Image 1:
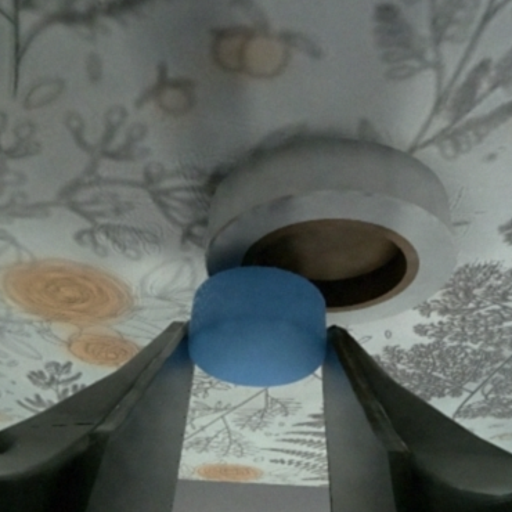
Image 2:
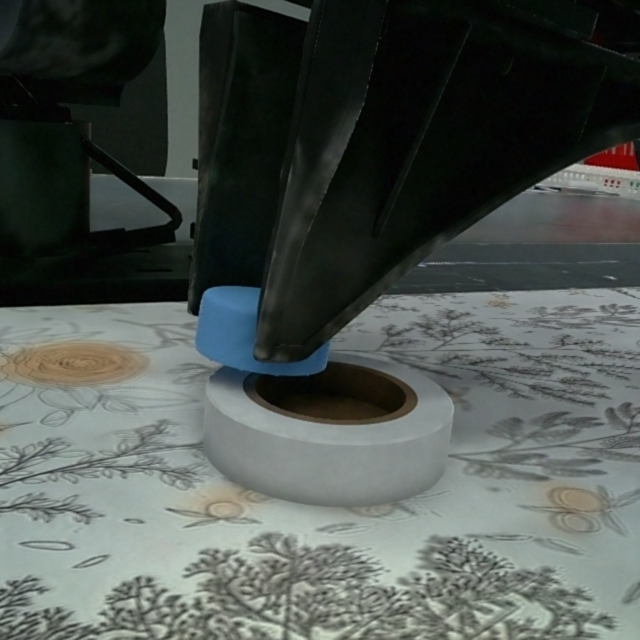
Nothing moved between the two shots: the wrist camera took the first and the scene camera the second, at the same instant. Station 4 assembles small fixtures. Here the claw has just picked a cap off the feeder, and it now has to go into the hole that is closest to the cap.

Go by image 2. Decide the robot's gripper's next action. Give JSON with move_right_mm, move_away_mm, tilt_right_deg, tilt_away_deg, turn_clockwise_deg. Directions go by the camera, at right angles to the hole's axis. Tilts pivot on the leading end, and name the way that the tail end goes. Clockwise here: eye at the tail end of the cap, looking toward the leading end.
{"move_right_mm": 17.3, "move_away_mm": -8.8, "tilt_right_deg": -5, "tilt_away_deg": -4, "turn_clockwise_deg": 0}
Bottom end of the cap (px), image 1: [259, 306]
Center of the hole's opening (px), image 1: [329, 271]
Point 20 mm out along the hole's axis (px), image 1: [332, 350]
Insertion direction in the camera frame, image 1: [0.03, -0.83, 0.56]
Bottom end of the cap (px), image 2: [260, 355]
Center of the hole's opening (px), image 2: [330, 389]
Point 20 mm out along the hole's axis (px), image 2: [338, 307]
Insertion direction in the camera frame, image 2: [-0.08, 0.96, 0.27]
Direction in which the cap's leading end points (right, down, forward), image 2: [-0.17, 0.96, 0.20]
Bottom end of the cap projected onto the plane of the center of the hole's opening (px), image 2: [259, 371]
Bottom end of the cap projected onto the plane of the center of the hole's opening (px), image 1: [259, 292]
